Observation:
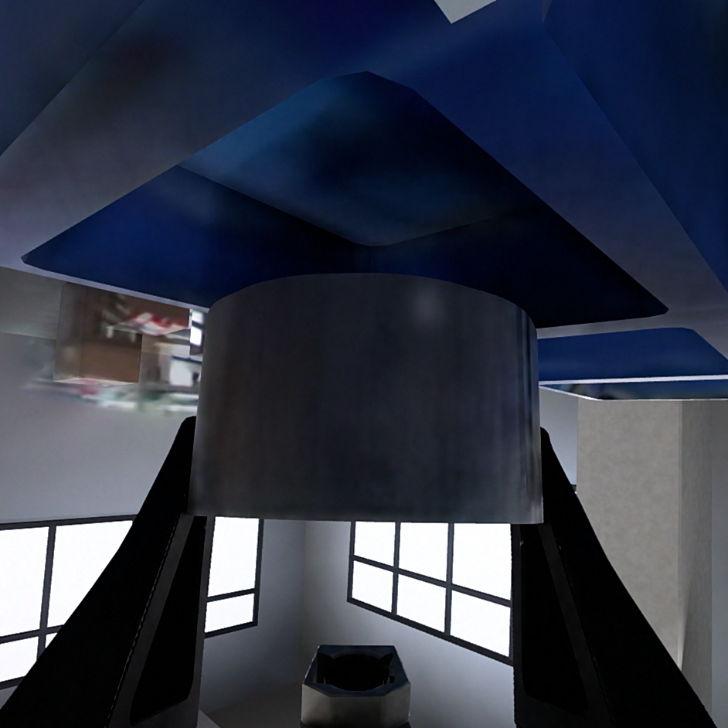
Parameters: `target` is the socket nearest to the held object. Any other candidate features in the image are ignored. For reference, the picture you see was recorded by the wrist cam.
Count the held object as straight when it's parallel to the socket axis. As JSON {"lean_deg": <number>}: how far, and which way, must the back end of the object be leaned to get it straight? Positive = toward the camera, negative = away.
{"lean_deg": -8}
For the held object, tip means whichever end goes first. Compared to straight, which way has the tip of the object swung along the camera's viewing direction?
Away from the camera
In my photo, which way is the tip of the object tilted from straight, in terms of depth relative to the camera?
Away from the camera
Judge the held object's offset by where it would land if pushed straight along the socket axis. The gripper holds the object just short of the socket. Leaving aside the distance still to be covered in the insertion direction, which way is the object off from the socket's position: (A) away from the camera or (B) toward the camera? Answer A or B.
A
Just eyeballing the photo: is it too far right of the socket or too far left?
It's too far right.
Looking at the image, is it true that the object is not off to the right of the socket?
No
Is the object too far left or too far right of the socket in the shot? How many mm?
Right, 1.6 mm
